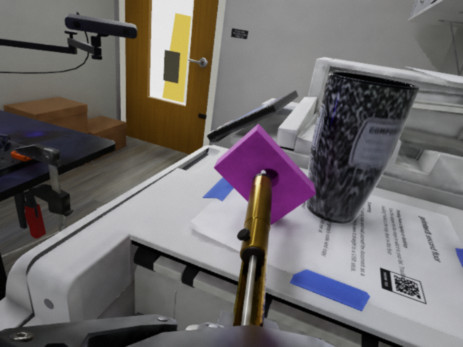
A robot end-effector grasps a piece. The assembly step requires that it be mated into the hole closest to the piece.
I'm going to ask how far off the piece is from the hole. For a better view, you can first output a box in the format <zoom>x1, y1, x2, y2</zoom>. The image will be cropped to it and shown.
<zoom>210, 130, 310, 230</zoom>
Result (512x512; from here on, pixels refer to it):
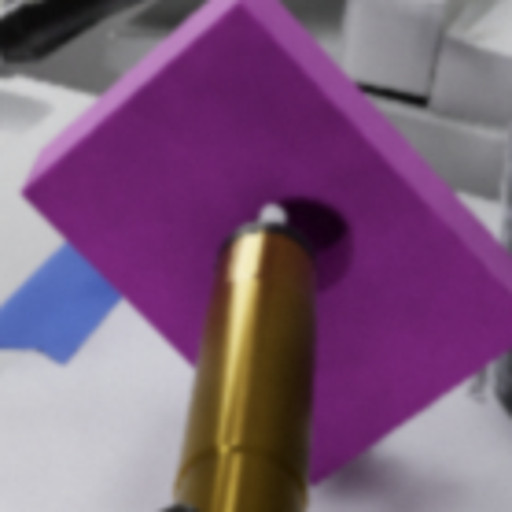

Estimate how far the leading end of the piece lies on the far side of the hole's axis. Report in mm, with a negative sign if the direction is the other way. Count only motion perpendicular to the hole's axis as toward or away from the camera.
-6.4

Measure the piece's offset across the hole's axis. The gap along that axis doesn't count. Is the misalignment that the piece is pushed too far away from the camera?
No

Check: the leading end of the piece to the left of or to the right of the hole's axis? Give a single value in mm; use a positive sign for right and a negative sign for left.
-5.8

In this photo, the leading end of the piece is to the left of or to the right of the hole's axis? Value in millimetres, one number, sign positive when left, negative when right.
5.8

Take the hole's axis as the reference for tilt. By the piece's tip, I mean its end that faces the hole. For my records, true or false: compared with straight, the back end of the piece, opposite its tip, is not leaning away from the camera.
False

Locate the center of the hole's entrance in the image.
[299, 247]

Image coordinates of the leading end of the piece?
[272, 216]

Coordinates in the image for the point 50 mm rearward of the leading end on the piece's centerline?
[257, 350]

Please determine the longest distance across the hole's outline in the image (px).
109 px

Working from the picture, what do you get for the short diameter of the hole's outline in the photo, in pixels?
98 px

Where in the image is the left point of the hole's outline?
[245, 242]

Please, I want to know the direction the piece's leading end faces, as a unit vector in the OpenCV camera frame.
[0.15, -0.45, 0.88]

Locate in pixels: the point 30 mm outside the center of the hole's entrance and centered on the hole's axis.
[294, 318]

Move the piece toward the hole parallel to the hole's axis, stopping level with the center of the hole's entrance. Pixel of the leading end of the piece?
[273, 215]

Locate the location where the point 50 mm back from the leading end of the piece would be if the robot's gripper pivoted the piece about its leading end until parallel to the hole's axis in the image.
[259, 337]
